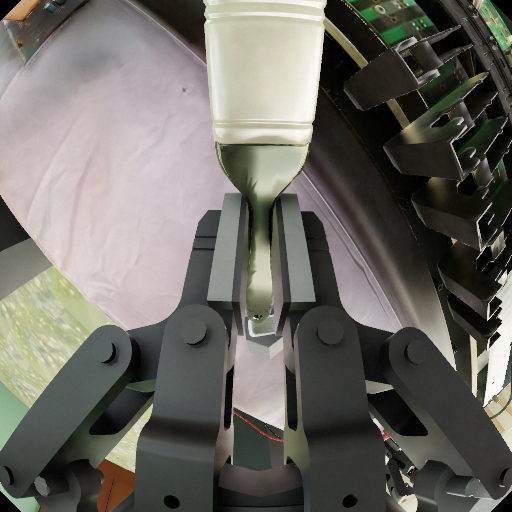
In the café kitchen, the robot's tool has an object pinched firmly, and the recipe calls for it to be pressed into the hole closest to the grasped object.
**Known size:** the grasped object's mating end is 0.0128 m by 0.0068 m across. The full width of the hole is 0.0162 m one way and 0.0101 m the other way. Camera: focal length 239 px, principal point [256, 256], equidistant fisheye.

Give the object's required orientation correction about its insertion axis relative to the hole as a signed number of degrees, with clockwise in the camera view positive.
-7°
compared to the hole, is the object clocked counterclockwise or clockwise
clockwise
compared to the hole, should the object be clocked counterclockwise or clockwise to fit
counterclockwise
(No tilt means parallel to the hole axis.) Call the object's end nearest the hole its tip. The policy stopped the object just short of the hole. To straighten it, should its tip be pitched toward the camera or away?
Its tip should be pitched toward the camera.
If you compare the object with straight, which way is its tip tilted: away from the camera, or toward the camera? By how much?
Away from the camera, 4 degrees
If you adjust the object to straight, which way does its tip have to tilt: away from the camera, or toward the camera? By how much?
Toward the camera, 4 degrees
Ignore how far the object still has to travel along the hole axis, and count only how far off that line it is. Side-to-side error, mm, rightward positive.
-3.8 mm
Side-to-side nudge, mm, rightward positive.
3.8 mm
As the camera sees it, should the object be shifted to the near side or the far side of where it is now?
the near side
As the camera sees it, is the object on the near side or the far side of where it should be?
the far side
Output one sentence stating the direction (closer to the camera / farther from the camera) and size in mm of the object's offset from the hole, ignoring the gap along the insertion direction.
The object is 3.9 mm farther from the camera.
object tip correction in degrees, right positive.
4
